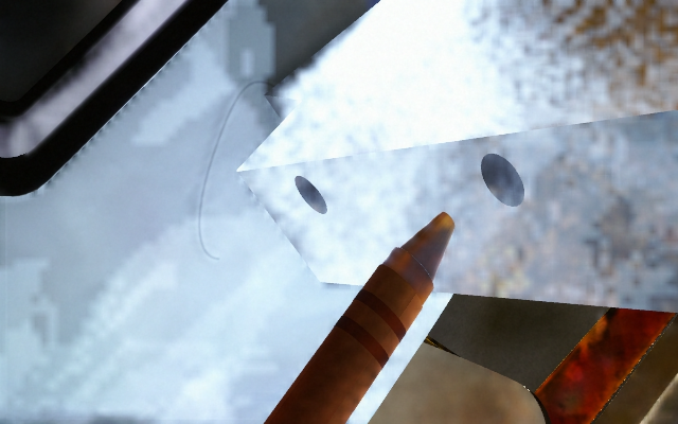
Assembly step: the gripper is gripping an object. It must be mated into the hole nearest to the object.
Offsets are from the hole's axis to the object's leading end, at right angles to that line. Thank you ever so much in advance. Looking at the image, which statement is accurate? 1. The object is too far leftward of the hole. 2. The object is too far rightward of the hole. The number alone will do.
1
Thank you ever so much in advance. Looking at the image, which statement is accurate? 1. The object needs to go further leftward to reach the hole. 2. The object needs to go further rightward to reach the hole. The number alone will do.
2
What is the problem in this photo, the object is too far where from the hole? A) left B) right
A
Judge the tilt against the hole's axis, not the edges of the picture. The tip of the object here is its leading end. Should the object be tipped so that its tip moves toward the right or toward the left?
Its tip should move toward the left.
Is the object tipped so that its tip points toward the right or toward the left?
Its tip points toward the right.
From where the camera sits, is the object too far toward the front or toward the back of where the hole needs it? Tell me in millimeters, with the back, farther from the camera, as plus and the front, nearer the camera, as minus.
-11.1 mm
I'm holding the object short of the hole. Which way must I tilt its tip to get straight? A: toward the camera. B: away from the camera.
B
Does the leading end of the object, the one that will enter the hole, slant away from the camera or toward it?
toward
